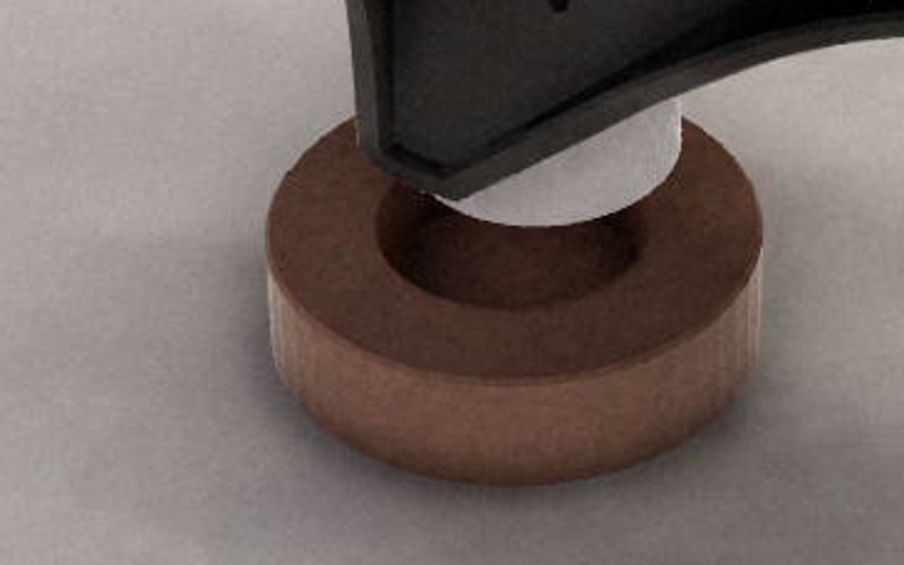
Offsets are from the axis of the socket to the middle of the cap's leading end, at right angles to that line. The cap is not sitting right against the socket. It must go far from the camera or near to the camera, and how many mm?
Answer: Near to the camera, by 2.5 mm.

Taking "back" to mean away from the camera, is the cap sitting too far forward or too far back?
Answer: too far back

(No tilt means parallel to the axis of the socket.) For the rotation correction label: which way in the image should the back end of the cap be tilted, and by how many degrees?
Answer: Right, 2.5°

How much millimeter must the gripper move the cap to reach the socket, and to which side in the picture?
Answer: 3.9 mm to the left

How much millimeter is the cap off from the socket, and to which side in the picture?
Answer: 3.9 mm to the right
